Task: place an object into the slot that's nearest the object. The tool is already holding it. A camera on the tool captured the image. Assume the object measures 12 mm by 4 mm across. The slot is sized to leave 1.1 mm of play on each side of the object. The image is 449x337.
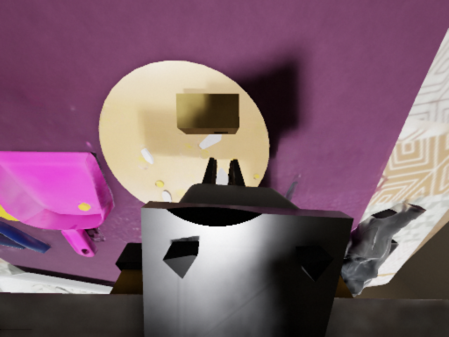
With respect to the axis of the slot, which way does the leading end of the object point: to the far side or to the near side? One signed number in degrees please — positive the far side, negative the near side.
-1
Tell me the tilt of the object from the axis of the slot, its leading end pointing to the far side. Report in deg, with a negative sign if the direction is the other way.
-1
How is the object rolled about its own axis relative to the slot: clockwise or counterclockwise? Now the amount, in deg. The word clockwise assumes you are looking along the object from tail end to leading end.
Hard to tell from this view: probably between 14° clockwise and 23° counterclockwise. I'd look again from closer, or from another side.
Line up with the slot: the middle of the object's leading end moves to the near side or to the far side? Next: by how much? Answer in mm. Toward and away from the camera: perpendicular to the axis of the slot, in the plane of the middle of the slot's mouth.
Unclear from this view: somewhere between 6.0 mm to the near side and 14.0 mm to the far side. A closer look or another angle would help.
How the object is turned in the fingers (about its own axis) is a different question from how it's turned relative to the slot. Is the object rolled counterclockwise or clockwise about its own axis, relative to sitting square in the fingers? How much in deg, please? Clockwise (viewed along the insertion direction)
Hard to tell from this view: somewhere between 21° clockwise and 16° counterclockwise. A closer look or another angle would help.
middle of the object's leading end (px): [221, 167]
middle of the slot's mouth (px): [221, 132]
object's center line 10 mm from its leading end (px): [221, 178]
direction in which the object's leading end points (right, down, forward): [-0.04, -1.00, -0.09]
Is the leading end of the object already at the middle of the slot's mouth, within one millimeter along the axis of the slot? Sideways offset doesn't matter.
no
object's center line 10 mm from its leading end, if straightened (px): [221, 178]
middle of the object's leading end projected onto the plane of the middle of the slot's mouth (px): [220, 130]
